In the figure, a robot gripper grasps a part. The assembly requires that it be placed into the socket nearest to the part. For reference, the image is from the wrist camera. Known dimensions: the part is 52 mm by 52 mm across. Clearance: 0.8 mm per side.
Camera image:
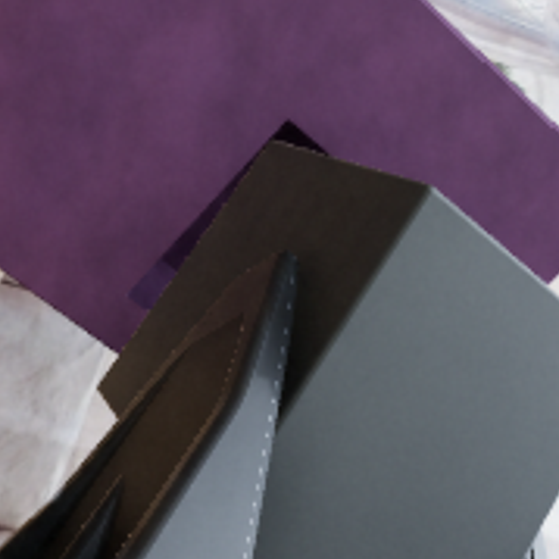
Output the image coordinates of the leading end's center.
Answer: (290, 327)

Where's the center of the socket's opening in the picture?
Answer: (297, 280)

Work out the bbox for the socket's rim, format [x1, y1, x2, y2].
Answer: [125, 118, 460, 430]

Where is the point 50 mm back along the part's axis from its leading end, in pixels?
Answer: (442, 431)

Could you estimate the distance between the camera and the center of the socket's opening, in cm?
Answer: 20.6 cm

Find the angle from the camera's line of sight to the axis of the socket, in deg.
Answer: 23°

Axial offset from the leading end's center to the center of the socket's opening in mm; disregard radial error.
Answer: 33.4 mm

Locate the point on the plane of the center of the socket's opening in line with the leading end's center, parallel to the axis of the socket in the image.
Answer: (286, 261)

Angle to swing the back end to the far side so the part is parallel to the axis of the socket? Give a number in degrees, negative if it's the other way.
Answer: 4

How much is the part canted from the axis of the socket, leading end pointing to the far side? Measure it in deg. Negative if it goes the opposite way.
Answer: 4

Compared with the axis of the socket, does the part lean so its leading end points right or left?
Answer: left

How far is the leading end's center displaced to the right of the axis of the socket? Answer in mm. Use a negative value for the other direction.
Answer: -2.1

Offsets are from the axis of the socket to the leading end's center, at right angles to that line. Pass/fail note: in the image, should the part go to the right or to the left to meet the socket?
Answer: To the right

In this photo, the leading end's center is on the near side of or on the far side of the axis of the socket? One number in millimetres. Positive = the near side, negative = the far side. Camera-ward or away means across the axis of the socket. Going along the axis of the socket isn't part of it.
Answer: 4.9

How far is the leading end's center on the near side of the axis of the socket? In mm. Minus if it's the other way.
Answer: 4.9

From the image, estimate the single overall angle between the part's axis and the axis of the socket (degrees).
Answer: 24°
